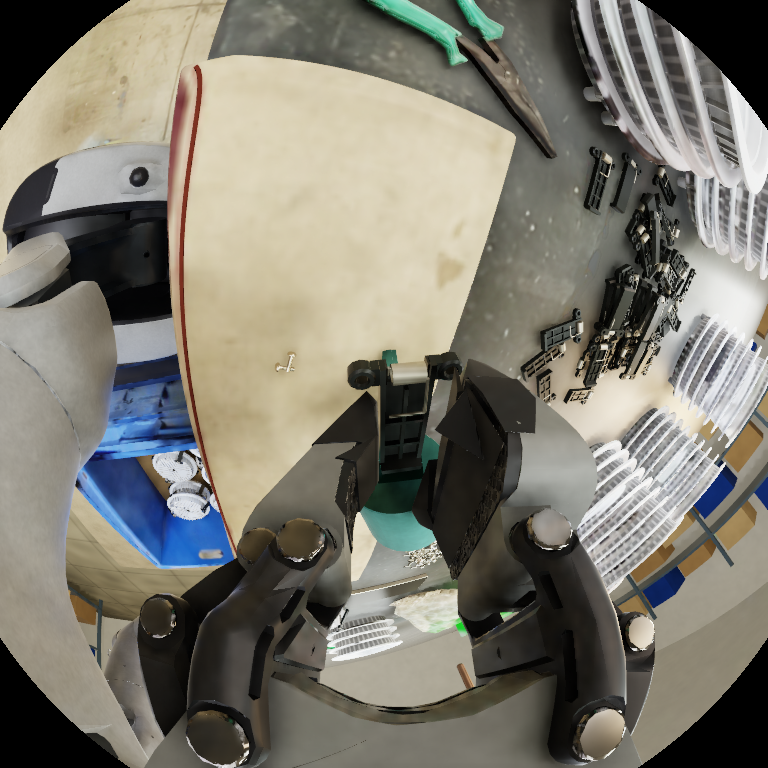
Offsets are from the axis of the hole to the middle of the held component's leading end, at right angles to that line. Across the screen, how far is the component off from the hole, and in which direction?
1.8 mm to the right

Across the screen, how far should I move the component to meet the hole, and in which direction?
1.8 mm to the left

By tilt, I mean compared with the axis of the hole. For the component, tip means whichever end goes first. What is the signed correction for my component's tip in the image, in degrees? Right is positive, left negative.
9.2°

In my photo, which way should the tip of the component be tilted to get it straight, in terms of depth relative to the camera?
Toward the camera

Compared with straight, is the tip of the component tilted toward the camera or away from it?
The tip is tilted 6.3° away from the camera.

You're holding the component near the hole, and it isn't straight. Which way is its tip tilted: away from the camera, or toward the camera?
away

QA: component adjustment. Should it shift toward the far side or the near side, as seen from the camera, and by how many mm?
Far side, 1.1 mm

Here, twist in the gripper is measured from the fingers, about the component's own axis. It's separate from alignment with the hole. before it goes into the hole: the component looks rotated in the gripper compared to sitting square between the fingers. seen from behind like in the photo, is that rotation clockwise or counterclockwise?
counterclockwise

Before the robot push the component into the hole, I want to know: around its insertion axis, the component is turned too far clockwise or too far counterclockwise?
Too far counterclockwise

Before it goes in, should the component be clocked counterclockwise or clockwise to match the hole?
clockwise

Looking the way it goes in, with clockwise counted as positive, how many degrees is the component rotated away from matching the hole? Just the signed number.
-7.4
